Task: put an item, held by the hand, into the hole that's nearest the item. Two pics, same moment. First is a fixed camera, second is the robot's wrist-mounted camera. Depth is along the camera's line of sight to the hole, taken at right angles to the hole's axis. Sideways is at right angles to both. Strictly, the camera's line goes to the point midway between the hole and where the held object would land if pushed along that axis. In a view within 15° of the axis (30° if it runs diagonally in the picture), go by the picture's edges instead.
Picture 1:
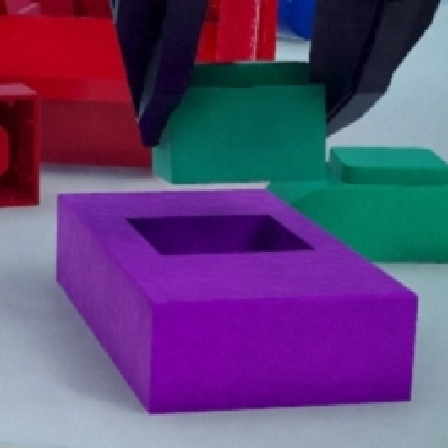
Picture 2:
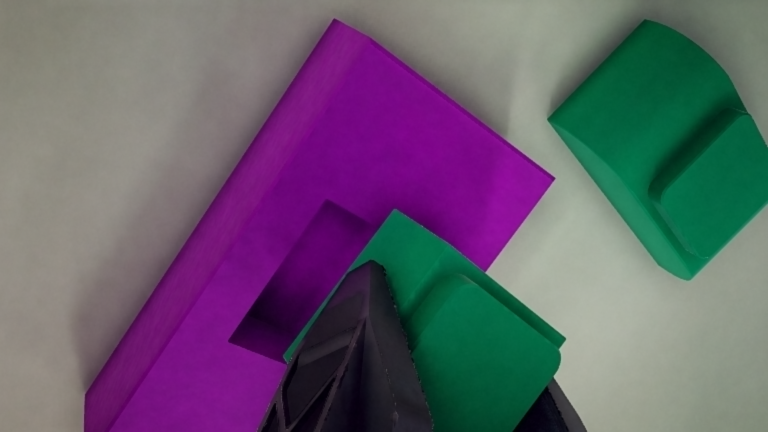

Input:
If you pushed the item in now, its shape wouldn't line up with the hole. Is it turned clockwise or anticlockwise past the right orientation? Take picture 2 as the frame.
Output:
It's turned clockwise past it.

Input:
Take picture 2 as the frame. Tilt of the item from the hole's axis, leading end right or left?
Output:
left

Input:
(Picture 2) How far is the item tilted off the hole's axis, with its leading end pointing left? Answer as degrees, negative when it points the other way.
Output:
+6

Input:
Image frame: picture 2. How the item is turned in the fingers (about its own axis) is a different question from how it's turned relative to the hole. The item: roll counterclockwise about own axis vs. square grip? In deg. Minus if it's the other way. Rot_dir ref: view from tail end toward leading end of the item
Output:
-6
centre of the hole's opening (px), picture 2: [344, 304]
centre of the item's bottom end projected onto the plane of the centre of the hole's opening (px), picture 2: [379, 293]
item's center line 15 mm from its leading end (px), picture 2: [441, 363]
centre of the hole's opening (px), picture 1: [217, 233]
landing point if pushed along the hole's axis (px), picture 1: [233, 227]
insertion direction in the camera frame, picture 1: [-0.02, 0.97, 0.26]
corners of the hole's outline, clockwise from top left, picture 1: [124, 218], [268, 214], [317, 250], [160, 255]

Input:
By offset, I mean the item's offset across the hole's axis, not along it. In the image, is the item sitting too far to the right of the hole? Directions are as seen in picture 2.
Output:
Yes
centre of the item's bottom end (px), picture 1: [235, 176]
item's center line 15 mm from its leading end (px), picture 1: [234, 103]
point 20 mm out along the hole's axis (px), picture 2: [382, 366]
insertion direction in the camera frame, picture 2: [-0.36, -0.40, 0.84]
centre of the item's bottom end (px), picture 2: [400, 323]
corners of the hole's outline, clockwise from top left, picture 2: [326, 198], [452, 269], [360, 393], [227, 341]

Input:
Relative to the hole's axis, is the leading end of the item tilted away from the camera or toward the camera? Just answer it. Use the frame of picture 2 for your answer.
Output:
away

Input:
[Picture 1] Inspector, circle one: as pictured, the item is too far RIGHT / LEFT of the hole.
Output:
Right

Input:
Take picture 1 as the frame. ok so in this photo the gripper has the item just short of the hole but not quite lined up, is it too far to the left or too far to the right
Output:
too far to the right

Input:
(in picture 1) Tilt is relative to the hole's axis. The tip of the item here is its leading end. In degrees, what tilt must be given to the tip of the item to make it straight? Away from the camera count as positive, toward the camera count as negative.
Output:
+7°

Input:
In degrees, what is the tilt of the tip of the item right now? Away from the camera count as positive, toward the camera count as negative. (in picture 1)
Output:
-7°
